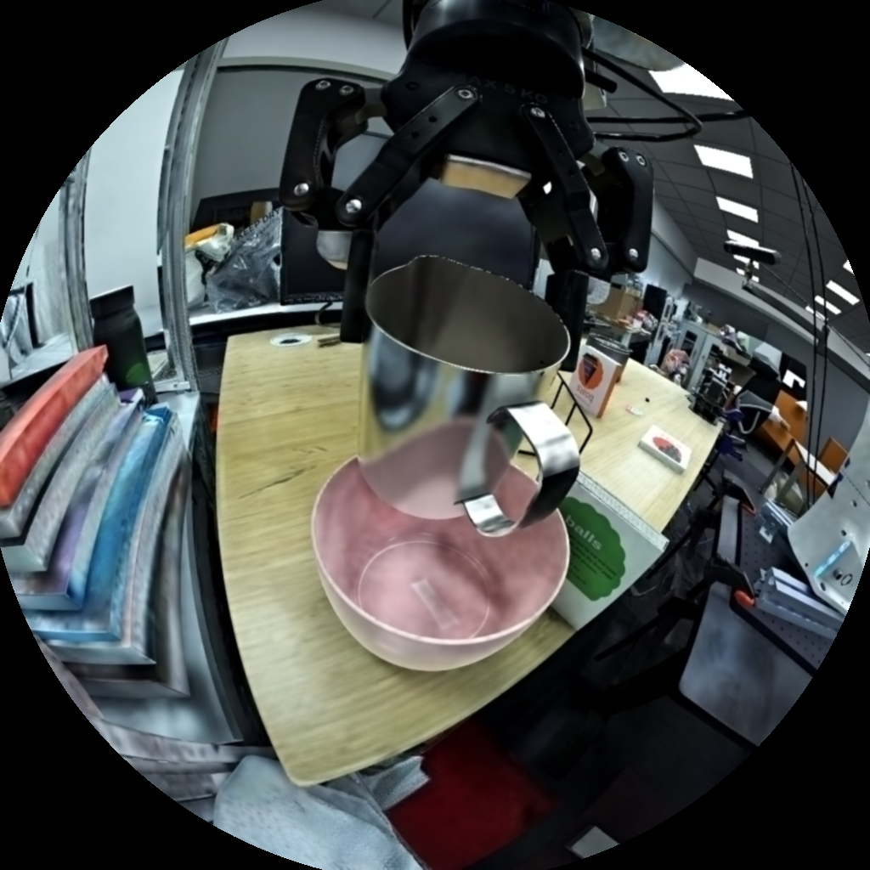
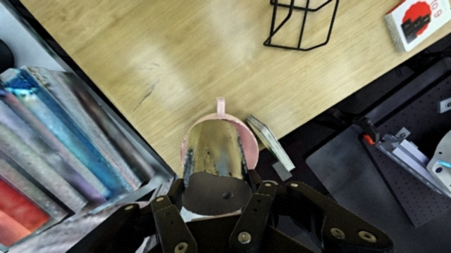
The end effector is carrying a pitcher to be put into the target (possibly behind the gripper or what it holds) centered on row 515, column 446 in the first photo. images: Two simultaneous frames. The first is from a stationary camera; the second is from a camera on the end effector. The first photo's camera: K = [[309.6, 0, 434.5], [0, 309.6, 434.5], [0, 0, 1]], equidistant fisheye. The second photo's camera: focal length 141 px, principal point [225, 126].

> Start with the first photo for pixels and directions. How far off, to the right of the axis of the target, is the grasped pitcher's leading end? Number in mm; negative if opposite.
-13.5
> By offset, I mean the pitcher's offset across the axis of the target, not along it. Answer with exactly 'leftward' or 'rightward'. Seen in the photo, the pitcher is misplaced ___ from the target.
leftward
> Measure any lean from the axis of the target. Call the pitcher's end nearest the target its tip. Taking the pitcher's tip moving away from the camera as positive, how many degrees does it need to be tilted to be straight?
-18°
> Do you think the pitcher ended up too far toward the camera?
No
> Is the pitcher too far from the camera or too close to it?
Too far from the camera, by 29.5 mm.
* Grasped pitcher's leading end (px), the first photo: [432, 448]
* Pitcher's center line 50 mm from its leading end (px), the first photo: [451, 377]
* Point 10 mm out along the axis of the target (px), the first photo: [450, 500]
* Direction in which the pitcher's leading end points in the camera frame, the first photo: [-0.16, 0.59, 0.79]
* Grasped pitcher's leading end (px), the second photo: [214, 141]
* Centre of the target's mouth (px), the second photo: [220, 156]
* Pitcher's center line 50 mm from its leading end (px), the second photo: [216, 170]
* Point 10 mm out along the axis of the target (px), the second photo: [220, 159]
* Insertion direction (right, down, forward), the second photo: [-0.09, -0.27, 0.96]
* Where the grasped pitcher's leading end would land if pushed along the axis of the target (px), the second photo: [214, 138]
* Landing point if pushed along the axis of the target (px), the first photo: [428, 470]
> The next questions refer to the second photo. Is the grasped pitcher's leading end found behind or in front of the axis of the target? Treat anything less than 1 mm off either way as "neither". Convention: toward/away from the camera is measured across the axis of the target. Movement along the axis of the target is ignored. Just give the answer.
In front
